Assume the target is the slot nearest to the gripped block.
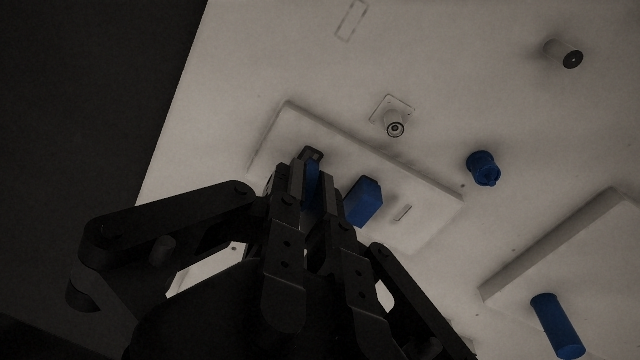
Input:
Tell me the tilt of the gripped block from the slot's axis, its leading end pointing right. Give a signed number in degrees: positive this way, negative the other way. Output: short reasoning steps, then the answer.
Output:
Leading end at [304, 170]
10 mm back along its center line: [303, 181]
If it were straight, that would be at [303, 181]
The difference has a component of 0.3 px right
At about 1.96 px/mm, that's 0.3 / 1.96 = 0.2 mm
Its tail end leans asin(0.2 / 10) = 1° that way, so its leading end points left
Final answer: -1
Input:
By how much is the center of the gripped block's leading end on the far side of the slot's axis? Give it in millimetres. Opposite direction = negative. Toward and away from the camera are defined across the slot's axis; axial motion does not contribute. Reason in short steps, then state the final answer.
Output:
Leading end at [304, 170], slot at [304, 165]
Gap along the axis ≈ 4.3 mm
Pushed straight in, it lands at [305, 165]
Its miss has a component of 0.7 px away from the camera
Scale that way ≈ 1.55 px/mm
Offset = 0.7 / 1.55 = 0.5 mm
Final answer: +0.5
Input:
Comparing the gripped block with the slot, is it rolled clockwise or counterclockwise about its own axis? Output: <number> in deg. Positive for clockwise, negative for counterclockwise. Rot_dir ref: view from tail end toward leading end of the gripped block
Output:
+8
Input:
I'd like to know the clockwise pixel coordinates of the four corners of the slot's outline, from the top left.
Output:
[307, 148], [319, 155], [302, 180], [290, 174]
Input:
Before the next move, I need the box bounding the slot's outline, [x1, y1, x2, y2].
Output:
[290, 148, 319, 180]
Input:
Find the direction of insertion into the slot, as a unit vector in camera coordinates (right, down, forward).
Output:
[0.05, -0.57, 0.82]
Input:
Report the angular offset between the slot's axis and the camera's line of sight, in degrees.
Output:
33
